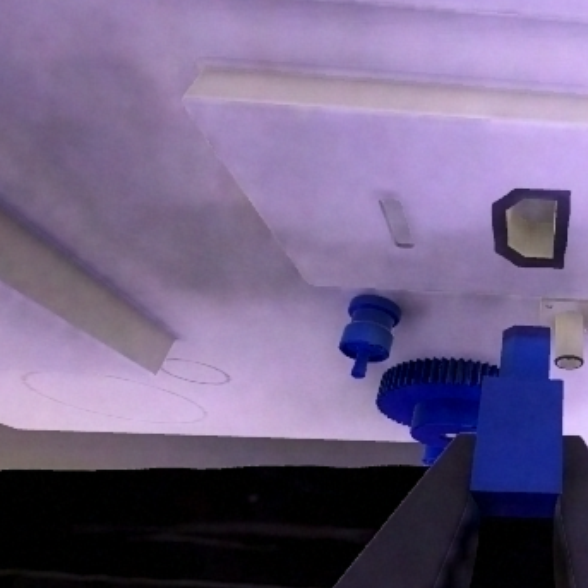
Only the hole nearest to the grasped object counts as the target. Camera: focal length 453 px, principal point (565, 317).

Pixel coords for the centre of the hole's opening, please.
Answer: (530, 232)
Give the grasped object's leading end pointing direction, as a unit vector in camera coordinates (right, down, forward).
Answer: [0.01, -0.85, 0.53]
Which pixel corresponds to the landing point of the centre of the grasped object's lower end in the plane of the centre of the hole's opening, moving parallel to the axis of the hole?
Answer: (533, 238)
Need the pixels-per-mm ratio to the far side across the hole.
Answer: 3.3
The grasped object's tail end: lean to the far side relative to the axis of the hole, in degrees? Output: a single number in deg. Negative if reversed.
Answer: 0
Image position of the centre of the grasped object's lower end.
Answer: (526, 348)
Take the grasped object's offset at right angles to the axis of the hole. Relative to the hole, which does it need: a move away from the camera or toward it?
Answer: toward
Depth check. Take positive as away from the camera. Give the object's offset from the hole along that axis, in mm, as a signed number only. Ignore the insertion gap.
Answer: +2
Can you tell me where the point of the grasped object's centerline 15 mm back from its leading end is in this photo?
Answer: (521, 430)
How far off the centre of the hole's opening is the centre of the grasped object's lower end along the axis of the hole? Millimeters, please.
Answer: 26 mm
